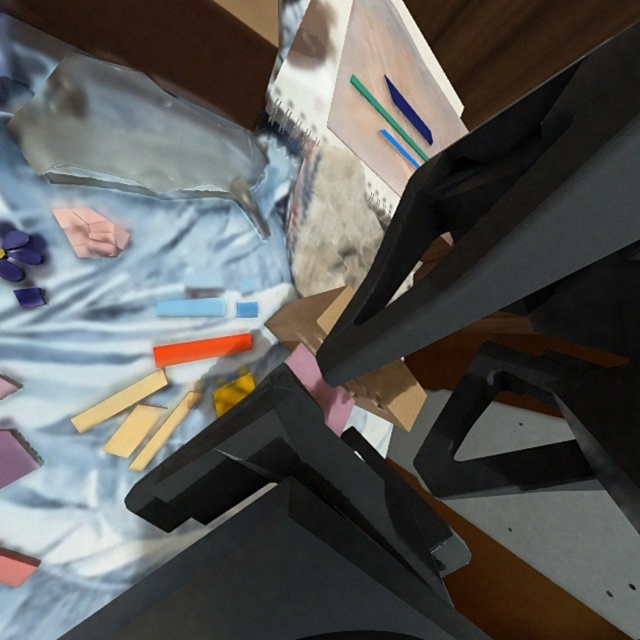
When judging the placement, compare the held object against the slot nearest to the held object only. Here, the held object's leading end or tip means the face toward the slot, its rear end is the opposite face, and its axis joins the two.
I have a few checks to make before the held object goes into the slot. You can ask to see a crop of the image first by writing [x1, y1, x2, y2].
[290, 300, 430, 440]
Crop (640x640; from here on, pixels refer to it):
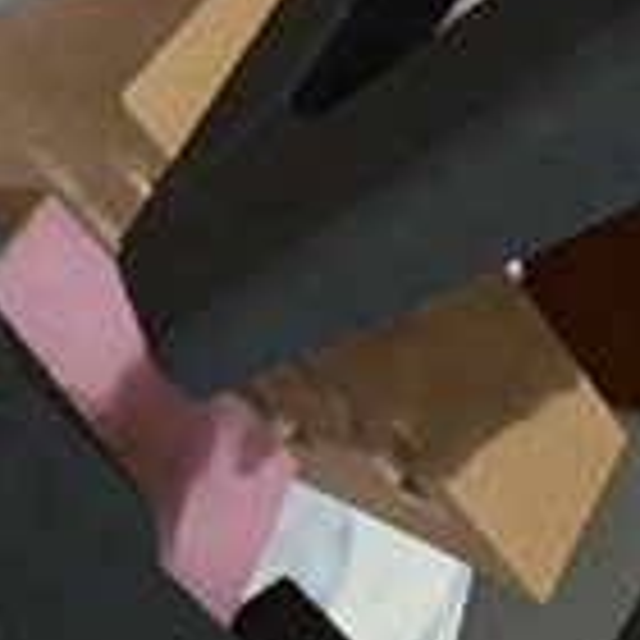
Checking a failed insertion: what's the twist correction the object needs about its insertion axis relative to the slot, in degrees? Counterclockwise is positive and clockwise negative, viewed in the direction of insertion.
-5°
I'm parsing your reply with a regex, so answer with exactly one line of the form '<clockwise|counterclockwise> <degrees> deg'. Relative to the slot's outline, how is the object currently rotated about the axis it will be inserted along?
counterclockwise 5 deg
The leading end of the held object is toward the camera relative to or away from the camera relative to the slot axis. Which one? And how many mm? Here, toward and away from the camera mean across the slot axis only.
Unclear from this view: somewhere between 7.0 mm toward and 6.0 mm away. A closer look or another angle would help.
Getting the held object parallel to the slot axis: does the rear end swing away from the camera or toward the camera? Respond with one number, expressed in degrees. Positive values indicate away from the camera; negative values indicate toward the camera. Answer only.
14
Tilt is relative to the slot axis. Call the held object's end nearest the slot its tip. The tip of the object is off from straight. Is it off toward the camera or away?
away
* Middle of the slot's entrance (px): (186, 317)
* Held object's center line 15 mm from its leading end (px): (134, 406)
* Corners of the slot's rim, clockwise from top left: (39, 165), (62, 167), (318, 453), (288, 440)
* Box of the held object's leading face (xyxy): [41, 194, 299, 459]
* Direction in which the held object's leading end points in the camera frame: [0.48, -0.62, 0.61]
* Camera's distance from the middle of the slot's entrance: 16.6 cm
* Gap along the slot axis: 3.1 mm
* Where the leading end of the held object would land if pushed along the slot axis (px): (186, 320)
